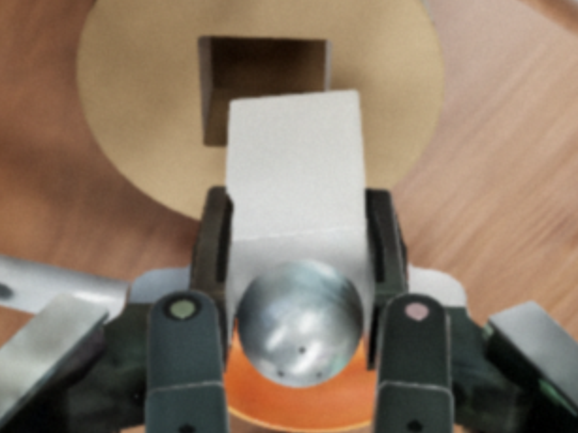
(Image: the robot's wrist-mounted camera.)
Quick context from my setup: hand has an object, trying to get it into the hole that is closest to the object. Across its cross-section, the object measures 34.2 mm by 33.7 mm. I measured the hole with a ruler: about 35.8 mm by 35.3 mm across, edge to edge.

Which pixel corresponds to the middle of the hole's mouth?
(265, 95)

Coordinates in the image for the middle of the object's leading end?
(300, 148)

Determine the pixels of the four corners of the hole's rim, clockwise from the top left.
(197, 35), (332, 39), (327, 148), (203, 146)

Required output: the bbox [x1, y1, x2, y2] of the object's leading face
[229, 87, 366, 205]

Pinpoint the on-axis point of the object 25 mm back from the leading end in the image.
(300, 201)

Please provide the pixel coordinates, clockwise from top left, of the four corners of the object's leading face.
(229, 98), (358, 87), (366, 194), (247, 205)

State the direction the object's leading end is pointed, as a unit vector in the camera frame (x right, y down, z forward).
[-0.09, -0.51, 0.86]

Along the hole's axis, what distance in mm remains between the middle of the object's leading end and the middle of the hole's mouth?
12.0 mm

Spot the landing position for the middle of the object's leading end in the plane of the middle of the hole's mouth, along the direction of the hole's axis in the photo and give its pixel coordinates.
(300, 123)

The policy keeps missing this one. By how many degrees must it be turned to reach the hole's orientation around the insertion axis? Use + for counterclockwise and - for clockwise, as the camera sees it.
-7.2°

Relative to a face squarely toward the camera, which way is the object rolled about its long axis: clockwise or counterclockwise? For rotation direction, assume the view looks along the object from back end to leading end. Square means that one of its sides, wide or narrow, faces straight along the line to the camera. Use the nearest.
Counterclockwise

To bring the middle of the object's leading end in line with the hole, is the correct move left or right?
Left

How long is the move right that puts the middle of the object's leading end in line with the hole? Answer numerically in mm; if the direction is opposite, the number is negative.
-9.9

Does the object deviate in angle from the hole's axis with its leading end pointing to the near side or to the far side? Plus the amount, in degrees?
4.4° to the far side

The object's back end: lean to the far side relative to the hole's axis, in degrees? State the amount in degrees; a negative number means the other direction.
-4.4

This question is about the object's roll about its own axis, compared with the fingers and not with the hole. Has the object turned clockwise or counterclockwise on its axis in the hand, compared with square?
Counterclockwise

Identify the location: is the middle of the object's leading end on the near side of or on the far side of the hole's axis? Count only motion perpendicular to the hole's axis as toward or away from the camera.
Far side
